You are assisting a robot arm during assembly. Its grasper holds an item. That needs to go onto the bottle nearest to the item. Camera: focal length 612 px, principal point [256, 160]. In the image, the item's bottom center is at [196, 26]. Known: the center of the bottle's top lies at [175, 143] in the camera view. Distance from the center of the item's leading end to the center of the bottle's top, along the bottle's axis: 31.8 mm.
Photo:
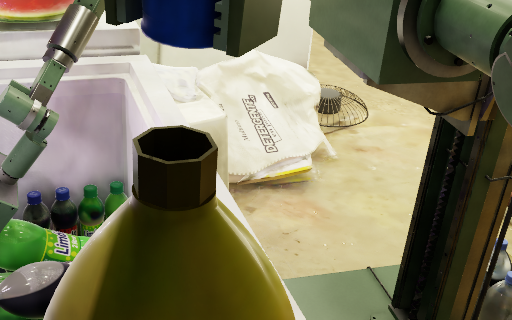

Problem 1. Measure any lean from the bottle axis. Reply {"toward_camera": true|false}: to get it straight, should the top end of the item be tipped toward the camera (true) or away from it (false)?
{"toward_camera": false}
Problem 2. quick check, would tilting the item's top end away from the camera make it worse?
no
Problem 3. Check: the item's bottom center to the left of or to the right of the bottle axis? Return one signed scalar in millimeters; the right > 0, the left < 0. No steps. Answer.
5.2
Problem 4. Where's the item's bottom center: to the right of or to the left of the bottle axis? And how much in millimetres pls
5.2 mm right
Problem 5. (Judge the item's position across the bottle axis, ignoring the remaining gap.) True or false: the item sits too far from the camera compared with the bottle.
True
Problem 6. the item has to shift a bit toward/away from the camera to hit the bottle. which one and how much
toward, 12.5 mm
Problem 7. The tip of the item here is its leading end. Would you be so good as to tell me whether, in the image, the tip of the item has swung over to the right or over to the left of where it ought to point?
It has swung 3° over to the right.
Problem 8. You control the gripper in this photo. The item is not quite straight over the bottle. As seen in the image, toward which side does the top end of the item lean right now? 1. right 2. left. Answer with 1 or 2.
2
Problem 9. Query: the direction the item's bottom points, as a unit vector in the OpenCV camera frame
[-0.04, 0.82, 0.57]
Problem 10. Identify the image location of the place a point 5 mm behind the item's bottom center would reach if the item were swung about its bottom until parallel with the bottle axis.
[196, 8]
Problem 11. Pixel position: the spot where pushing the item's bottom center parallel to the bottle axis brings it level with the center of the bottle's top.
[193, 125]
